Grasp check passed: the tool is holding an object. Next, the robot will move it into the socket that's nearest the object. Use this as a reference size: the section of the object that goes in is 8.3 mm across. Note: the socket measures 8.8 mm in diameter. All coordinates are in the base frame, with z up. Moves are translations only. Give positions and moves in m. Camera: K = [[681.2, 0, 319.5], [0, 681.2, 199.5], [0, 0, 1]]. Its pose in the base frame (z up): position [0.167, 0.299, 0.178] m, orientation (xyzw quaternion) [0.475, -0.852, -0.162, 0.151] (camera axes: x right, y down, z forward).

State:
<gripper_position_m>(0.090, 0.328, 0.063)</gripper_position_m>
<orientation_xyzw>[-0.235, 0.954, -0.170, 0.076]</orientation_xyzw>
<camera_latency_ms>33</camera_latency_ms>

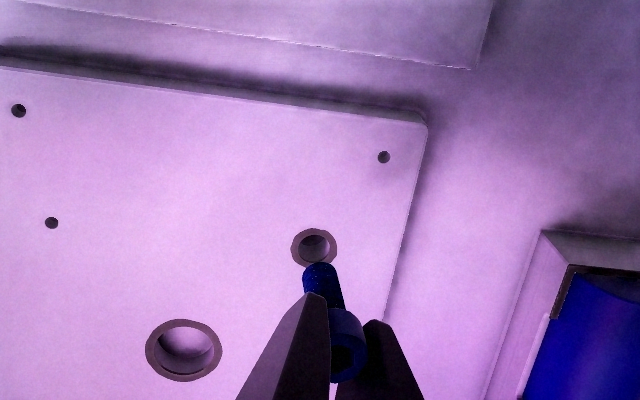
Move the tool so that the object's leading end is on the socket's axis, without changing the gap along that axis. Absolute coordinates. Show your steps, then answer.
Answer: Now at (0.090, 0.328, 0.063)
Move by (-0.009, 0.003, 0.000)
x: 0.090 - 0.009 = 0.081
y: 0.328 + 0.003 = 0.331
z: 0.063 + 0.000 = 0.063
So: (0.081, 0.331, 0.063)
